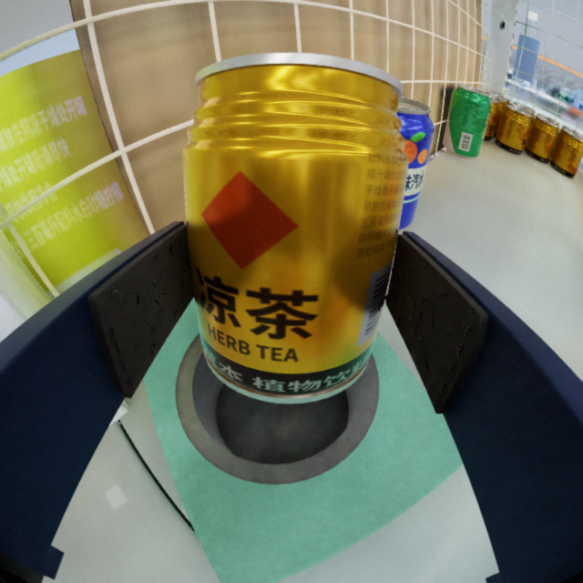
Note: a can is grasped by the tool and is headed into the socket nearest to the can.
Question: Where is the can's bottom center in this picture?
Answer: [287, 339]

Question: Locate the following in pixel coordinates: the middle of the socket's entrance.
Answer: [274, 378]

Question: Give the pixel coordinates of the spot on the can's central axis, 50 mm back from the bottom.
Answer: [292, 210]

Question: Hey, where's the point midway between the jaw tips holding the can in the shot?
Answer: [291, 264]

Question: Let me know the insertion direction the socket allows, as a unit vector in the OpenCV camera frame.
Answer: [0.04, 0.65, 0.76]

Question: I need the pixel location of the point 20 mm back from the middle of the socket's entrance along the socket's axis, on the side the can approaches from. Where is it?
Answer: [269, 356]

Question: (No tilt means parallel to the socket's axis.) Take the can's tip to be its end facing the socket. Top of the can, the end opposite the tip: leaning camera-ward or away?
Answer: Away

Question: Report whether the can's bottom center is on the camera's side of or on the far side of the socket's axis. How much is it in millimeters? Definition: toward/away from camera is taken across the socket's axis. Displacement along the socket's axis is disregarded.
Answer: Far side, 10 mm

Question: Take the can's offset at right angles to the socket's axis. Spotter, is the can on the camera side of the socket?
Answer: No

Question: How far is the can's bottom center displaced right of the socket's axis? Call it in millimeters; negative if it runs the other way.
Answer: 7

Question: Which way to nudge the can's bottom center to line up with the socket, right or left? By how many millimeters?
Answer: Left, 7 mm

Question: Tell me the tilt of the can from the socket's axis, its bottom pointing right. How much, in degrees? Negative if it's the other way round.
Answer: -8

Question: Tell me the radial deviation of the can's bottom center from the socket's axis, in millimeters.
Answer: 13 mm
